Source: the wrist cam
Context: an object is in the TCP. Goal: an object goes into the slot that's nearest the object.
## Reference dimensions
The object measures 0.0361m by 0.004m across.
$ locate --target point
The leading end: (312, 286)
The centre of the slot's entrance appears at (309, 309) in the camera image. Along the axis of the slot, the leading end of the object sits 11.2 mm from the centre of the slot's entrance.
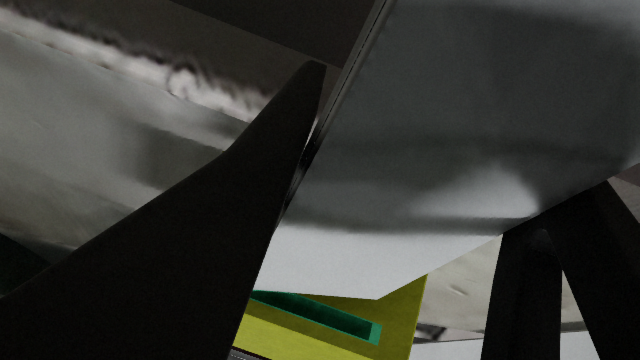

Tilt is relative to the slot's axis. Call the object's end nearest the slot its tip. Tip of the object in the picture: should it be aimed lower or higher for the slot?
lower

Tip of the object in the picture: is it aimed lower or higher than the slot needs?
higher

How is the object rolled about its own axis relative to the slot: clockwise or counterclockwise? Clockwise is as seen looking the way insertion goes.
counterclockwise

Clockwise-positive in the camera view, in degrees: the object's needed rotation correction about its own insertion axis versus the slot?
15°

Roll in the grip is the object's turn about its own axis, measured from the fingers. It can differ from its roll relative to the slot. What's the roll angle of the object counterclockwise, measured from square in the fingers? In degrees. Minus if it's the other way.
13

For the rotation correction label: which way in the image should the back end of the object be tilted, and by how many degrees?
Right, 4°

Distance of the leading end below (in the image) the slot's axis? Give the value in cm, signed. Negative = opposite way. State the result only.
-0.37

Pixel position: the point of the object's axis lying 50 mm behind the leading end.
(356, 247)

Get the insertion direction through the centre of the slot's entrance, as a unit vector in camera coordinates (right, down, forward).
[-0.26, 0.38, 0.89]

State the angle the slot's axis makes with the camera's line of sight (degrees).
19°

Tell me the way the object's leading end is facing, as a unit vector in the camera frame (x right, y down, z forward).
[-0.19, 0.30, 0.93]

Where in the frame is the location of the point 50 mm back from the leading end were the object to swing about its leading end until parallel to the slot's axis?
(373, 226)

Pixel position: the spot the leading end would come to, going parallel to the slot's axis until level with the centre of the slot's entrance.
(302, 296)
